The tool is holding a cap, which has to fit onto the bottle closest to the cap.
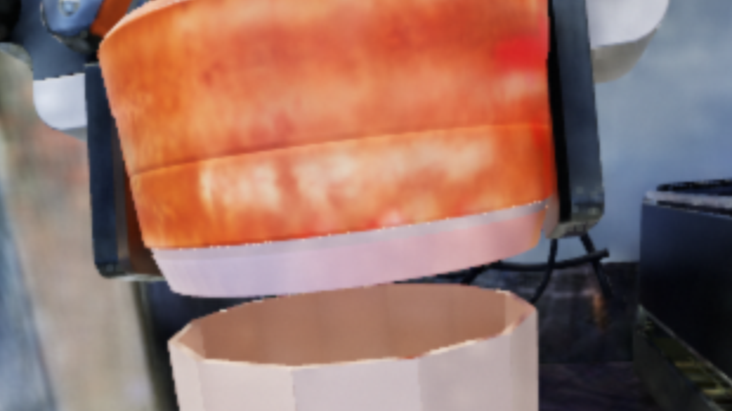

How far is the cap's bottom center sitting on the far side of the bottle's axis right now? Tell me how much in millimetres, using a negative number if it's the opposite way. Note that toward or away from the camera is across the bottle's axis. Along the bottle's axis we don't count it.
+2.7

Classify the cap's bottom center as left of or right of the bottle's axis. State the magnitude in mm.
1.3 mm right

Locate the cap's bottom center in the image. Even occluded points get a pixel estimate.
(355, 258)

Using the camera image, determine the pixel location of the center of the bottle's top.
(353, 314)

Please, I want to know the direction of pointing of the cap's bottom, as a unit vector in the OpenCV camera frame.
[0.12, 0.96, 0.24]

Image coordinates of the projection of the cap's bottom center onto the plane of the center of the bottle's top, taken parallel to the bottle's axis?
(359, 311)

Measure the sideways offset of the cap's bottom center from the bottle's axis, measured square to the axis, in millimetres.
3.0
